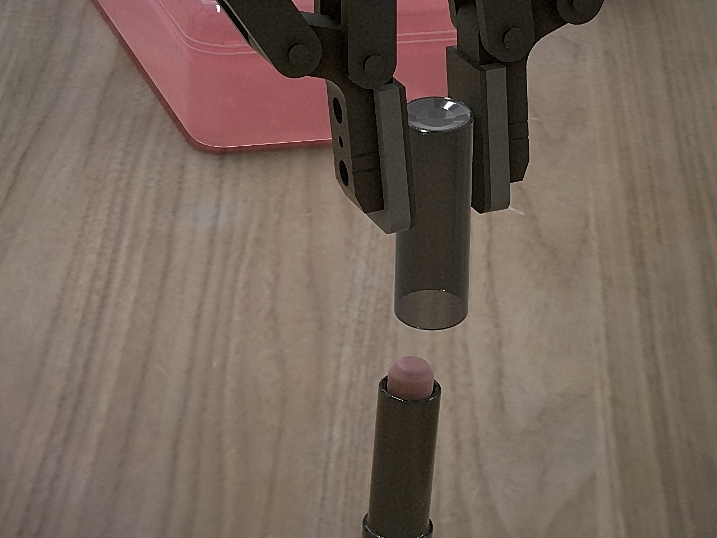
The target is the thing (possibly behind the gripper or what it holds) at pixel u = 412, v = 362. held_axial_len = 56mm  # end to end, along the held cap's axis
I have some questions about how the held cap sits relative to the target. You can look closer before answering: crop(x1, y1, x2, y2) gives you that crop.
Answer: crop(240, 220, 490, 470)
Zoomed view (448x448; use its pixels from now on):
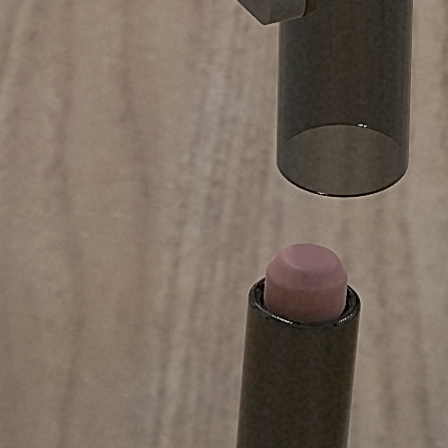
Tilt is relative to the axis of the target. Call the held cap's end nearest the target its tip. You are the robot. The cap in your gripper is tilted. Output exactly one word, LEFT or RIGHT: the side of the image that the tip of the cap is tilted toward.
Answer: RIGHT
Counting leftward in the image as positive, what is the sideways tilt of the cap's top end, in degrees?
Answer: 3°
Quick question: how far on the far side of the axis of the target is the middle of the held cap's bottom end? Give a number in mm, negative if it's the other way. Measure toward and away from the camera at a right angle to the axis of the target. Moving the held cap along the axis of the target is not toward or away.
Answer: 4.5
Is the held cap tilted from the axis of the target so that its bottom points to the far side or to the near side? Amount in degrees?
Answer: 6° to the far side
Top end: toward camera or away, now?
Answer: toward
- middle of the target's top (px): (308, 255)
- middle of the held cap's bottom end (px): (342, 160)
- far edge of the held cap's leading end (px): (344, 124)
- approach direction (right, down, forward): [-0.07, 0.89, 0.45]
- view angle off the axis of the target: 61°
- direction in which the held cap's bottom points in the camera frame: [0.00, 0.84, 0.54]
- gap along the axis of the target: 13.1 mm
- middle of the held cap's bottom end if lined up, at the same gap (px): (315, 173)
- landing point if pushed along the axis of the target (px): (334, 242)
